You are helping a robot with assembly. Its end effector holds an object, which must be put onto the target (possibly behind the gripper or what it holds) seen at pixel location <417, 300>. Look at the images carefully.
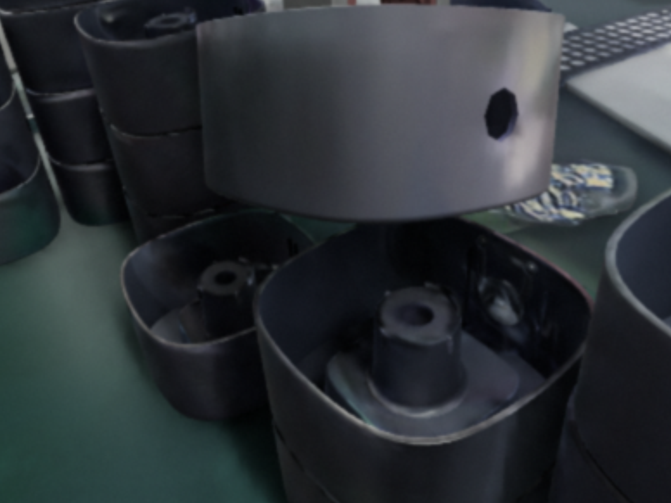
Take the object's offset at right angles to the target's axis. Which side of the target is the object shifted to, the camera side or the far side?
The far side, 14.5 mm.
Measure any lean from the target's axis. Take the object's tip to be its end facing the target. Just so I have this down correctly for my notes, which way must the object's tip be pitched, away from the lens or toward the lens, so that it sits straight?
Away
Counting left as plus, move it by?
-12.6 mm
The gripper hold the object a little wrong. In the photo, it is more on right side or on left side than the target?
Left side
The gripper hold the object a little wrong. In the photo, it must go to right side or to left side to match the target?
Right side
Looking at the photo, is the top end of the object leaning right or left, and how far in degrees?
Right, 2°
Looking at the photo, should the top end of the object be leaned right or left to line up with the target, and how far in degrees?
Left, 2°
